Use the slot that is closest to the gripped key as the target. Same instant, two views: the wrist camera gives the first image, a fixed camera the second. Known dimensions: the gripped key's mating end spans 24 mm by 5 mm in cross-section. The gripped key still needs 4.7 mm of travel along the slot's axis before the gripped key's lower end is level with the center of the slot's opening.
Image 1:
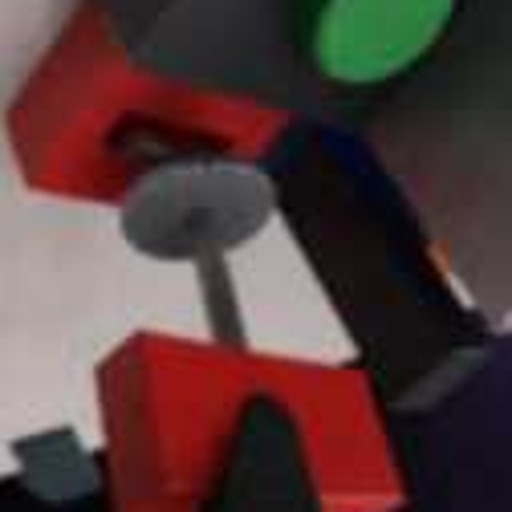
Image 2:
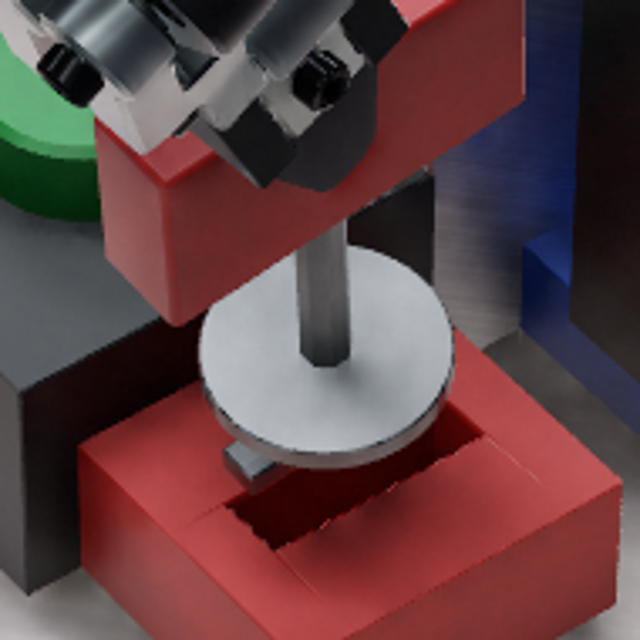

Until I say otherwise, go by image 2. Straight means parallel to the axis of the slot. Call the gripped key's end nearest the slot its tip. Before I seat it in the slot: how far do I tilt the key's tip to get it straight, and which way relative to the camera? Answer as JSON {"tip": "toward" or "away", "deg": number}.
{"tip": "toward", "deg": 10}

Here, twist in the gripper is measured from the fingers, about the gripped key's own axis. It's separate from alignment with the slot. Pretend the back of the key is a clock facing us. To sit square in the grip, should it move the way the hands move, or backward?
It should move backward, 6°.

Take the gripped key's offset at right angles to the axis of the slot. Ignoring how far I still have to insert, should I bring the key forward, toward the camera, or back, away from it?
I should bring it forward.

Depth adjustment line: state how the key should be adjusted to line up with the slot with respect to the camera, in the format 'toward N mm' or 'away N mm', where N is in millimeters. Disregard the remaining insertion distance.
toward 1.0 mm
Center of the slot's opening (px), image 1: [172, 142]
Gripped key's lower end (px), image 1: [182, 149]
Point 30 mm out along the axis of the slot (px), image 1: [236, 270]
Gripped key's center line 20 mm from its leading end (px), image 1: [205, 240]
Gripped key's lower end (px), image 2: [330, 429]
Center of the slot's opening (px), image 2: [356, 468]
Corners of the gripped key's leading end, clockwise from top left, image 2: [226, 475], [406, 356], [433, 383], [253, 504]
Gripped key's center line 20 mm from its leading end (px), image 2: [324, 319]
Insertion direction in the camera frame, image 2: [0.03, 0.70, 0.71]
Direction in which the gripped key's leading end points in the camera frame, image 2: [0.07, 0.57, 0.82]
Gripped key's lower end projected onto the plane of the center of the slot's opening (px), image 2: [330, 461]
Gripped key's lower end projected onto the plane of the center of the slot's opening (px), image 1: [173, 131]

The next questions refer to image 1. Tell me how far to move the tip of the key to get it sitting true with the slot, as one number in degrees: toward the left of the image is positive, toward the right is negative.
10°

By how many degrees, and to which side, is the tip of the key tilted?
10° to the right

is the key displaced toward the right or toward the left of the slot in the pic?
toward the right
